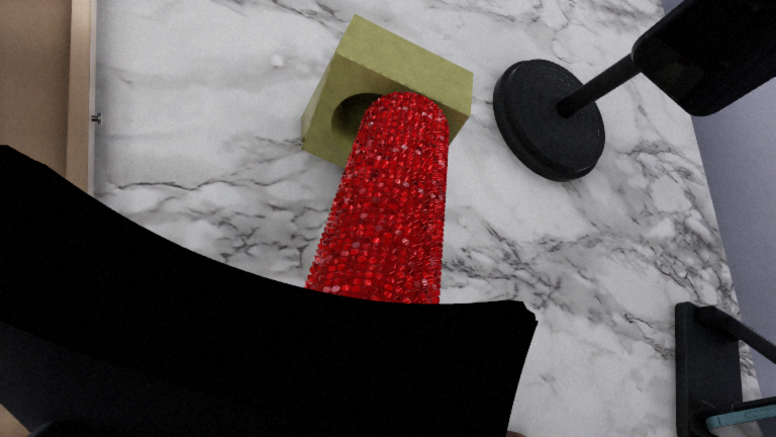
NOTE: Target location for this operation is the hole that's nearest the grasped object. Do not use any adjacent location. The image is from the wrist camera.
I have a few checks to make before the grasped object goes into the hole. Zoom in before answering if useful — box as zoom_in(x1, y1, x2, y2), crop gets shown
zoom_in(250, 0, 600, 350)
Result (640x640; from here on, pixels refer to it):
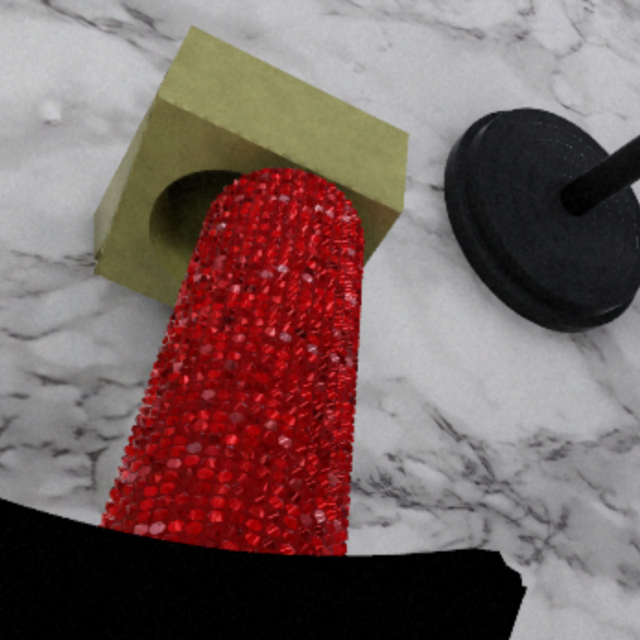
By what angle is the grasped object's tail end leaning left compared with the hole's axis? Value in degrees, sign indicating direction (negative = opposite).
-1
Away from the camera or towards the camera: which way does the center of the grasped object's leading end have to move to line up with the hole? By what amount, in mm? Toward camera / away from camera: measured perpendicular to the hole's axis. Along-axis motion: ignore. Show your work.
Leading end at (284, 235), hole at (226, 240)
Gap along the axis ≈ 3.8 mm
Pushed straight in, it lands at (286, 226)
Its miss has a component of 29.4 px towards the camera
Scale that way ≈ 3.22 px/mm
Offset = 29.4 / 3.22 = 9.1 mm
=> 9.1 mm away
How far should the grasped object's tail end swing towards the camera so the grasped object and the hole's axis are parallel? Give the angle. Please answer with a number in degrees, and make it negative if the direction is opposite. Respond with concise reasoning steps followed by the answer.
Leading end at (284, 235)
50 mm back along its center line: (258, 366)
If it were straight, that would be at (251, 380)
The difference has a component of 14.2 px towards the camera
At about 3.4 px/mm, that's 14.2 / 3.4 = 4.2 mm
Its tail end leans asin(4.2 / 50) = 5° that way, so its leading end points away from the camera
=> -5
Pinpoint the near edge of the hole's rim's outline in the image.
(242, 173)
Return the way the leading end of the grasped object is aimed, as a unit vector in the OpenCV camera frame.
[0.13, -0.67, 0.73]
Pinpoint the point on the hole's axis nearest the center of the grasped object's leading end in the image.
(223, 249)
